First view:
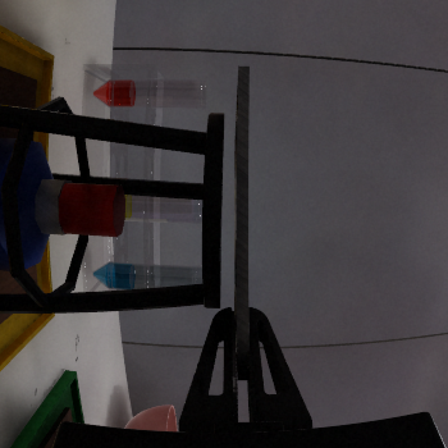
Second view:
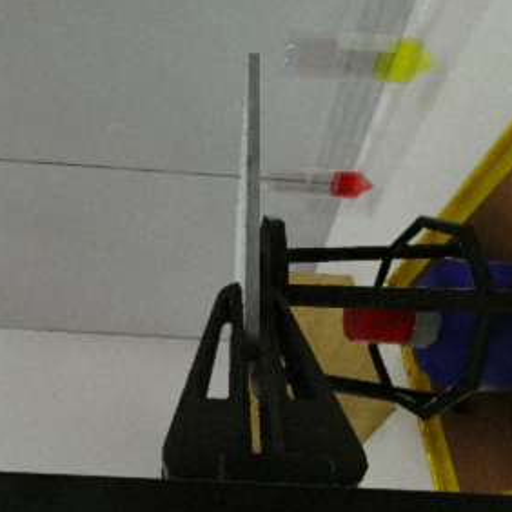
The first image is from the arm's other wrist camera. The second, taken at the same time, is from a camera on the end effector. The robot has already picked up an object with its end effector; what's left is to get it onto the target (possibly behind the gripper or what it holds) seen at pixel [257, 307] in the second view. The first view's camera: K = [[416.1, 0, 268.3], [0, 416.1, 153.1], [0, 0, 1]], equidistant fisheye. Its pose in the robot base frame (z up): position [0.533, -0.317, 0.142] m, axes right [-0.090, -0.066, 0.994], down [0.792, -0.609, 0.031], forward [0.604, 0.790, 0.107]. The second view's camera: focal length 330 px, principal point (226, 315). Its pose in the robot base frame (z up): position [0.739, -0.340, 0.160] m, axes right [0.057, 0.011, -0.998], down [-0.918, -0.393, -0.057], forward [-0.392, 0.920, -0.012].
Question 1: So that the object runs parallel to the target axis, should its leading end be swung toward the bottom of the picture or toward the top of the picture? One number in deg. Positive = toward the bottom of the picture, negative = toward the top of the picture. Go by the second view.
+1
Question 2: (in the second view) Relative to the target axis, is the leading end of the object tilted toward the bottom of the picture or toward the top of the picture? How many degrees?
1 deg up
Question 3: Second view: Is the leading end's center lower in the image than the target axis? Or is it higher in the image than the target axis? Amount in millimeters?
23.2 mm higher
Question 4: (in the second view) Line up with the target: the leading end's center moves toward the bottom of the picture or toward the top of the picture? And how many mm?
23.2 mm down
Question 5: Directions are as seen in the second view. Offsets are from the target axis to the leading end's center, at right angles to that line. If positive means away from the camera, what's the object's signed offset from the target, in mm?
+2.9 mm
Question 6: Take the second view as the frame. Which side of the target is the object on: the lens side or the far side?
the far side
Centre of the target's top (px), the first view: (221, 210)
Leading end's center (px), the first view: (234, 226)
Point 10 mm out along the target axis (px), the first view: (242, 211)
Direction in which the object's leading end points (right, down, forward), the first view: [-1.00, -0.01, -0.09]
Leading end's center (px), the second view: (246, 263)
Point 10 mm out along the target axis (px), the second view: (238, 306)
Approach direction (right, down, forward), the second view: [1.00, 0.06, 0.01]
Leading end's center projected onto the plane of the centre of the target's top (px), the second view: (259, 263)
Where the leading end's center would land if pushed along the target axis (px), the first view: (221, 225)
